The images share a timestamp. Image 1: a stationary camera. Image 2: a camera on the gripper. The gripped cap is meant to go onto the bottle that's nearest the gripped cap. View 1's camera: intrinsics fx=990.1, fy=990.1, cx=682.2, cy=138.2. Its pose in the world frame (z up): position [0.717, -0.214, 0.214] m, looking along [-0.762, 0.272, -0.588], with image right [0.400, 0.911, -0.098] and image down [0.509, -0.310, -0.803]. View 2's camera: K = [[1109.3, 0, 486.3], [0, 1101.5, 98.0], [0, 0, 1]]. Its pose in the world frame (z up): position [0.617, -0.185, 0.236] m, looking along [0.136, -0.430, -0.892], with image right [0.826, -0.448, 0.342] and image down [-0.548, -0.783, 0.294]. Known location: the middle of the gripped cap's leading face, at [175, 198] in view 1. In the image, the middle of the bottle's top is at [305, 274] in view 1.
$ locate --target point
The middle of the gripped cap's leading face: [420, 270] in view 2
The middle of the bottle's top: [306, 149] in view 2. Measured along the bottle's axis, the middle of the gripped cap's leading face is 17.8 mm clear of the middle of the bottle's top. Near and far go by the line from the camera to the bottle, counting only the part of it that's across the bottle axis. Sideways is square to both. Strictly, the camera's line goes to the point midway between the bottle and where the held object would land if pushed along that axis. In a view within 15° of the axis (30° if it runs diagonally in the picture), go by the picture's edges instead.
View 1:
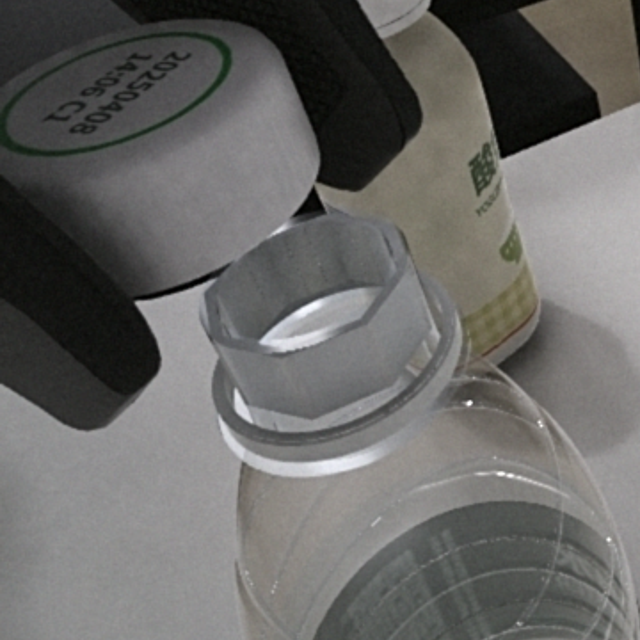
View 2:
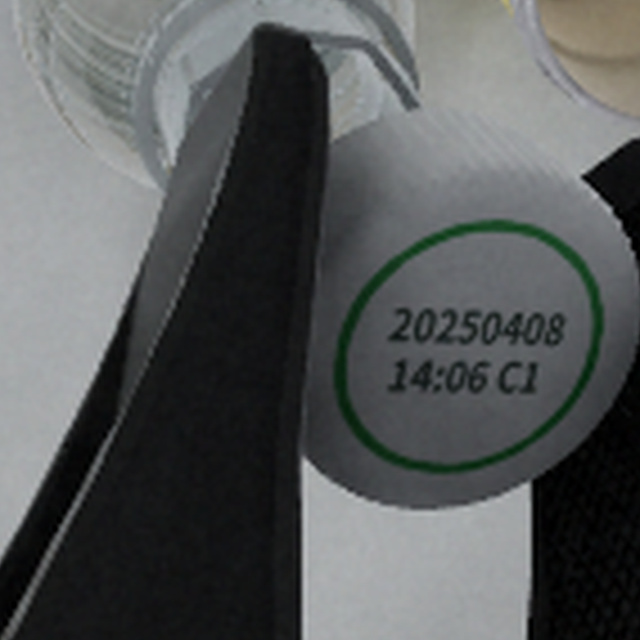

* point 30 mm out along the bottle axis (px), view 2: [384, 281]
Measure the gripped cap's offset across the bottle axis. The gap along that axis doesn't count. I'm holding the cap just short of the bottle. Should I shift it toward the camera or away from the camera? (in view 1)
I should shift it away from the camera.
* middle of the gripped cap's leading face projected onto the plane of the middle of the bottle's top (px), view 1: [235, 313]
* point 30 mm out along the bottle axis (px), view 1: [213, 69]
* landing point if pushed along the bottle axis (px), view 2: [370, 196]
